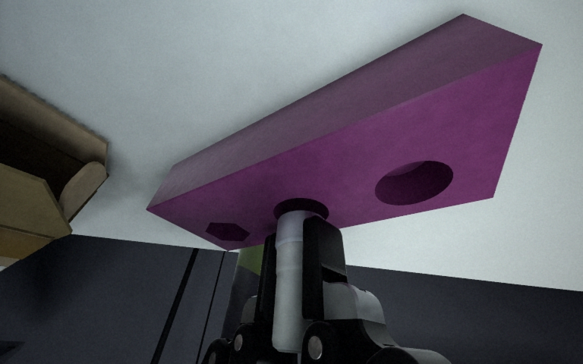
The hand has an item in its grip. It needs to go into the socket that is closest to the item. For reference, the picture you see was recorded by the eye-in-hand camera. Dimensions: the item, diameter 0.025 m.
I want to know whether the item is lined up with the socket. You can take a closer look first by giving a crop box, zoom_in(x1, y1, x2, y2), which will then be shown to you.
zoom_in(170, 124, 410, 364)
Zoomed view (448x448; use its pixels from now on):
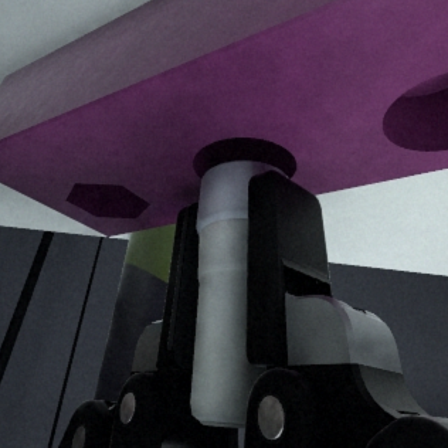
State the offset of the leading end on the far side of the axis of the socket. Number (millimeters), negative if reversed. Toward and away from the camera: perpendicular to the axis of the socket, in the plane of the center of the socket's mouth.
5
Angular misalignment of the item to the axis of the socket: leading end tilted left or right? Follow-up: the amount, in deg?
right, 1 degree
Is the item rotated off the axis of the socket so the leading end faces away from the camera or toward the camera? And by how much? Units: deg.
0 degrees
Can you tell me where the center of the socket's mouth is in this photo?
(244, 167)
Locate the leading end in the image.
(245, 184)
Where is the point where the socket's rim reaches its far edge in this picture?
(244, 192)
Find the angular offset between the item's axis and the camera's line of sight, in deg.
61 degrees
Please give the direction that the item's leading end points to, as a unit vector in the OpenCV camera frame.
[0.06, -0.76, 0.65]
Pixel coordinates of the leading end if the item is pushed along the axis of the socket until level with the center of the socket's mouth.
(246, 176)
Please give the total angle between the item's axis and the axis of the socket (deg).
1 degree
